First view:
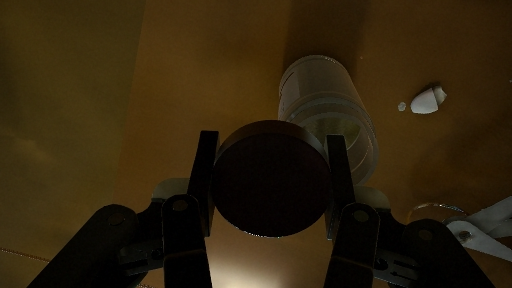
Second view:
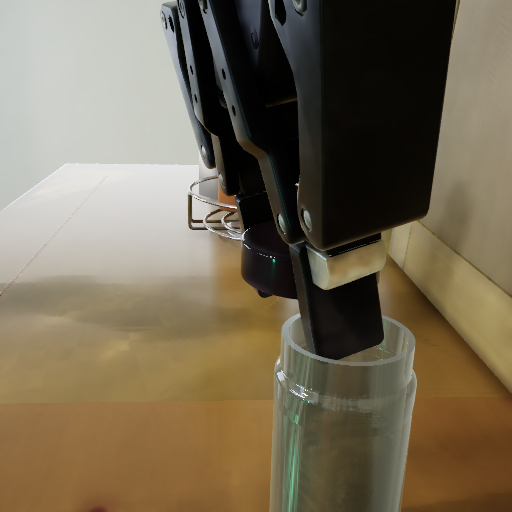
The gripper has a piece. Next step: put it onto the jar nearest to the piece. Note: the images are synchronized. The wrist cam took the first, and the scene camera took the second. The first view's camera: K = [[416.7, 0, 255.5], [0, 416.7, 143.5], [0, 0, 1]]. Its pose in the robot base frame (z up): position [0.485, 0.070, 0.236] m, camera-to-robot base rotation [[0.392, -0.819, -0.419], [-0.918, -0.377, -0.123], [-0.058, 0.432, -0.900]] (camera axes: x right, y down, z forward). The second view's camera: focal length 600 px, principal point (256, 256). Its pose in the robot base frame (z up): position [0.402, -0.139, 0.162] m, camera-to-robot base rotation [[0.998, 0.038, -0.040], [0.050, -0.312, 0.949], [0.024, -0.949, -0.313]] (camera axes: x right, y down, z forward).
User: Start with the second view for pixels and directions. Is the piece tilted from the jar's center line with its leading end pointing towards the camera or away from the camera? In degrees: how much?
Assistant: 1° away

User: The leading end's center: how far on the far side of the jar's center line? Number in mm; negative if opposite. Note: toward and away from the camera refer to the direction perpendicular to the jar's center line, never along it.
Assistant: 19.6

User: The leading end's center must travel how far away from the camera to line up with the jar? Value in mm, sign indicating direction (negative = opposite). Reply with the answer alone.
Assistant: -19.6

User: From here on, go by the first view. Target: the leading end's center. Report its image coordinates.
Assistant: (271, 172)

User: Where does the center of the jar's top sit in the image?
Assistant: (329, 156)

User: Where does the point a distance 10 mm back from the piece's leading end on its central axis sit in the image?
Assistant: (271, 186)

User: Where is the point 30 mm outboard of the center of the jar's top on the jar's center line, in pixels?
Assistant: (338, 198)

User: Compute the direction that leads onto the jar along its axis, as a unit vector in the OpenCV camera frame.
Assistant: [0.06, -0.43, 0.90]

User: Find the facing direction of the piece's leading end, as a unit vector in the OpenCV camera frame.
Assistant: [0.04, -0.45, 0.89]

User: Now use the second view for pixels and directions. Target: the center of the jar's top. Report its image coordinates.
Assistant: (347, 333)

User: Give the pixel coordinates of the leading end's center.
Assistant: (309, 273)

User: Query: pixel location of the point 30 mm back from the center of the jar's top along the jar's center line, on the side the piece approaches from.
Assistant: (355, 234)

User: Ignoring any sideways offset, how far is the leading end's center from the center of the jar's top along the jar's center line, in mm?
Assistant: 10.8 mm

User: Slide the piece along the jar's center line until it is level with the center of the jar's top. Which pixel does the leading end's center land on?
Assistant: (308, 304)

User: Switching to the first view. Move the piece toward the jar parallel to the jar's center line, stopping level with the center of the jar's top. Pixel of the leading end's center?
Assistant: (272, 159)

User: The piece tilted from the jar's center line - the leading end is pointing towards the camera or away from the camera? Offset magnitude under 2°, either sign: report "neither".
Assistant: neither

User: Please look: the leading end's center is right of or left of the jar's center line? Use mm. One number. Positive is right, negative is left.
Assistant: -23.2

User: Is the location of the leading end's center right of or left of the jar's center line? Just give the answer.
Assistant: Left
